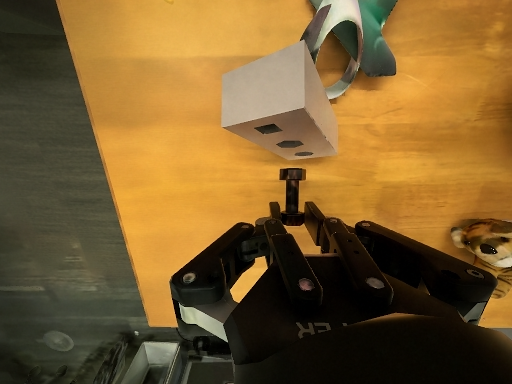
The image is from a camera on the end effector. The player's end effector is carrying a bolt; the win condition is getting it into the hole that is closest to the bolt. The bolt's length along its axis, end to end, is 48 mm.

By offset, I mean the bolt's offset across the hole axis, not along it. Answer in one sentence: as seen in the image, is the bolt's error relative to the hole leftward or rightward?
Its error is rightward.
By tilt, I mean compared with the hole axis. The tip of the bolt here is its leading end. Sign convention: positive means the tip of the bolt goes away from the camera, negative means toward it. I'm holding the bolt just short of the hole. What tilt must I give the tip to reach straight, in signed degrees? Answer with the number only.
6
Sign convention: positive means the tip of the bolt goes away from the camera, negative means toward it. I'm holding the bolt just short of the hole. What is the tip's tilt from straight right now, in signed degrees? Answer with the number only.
-6
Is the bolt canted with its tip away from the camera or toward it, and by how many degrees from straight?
Tip toward the camera, 6°
